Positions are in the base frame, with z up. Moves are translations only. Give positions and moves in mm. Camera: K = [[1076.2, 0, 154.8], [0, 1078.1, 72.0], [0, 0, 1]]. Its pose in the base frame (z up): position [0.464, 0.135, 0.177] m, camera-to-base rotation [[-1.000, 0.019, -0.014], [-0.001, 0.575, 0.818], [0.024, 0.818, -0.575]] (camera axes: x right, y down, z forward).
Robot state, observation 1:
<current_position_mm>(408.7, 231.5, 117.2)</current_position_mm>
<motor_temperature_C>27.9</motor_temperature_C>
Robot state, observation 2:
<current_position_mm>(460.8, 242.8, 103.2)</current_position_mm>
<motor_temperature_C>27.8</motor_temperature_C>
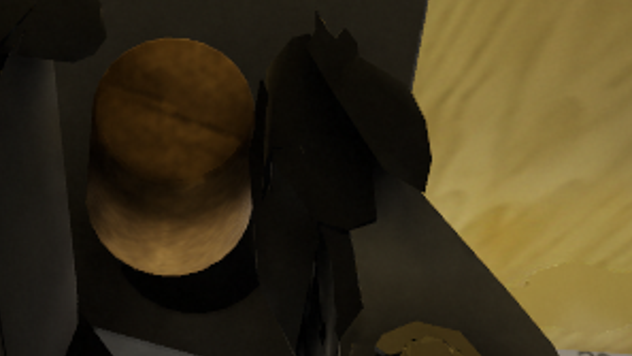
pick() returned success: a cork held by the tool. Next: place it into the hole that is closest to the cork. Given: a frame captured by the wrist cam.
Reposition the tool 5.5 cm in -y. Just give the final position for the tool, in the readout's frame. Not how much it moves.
(460.8, 187.8, 103.2)

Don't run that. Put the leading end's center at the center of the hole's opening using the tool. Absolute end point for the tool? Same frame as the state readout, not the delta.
(457.1, 255.3, 103.3)

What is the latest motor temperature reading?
27.8 C

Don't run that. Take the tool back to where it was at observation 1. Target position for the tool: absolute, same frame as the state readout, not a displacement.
(408.7, 231.5, 117.2)
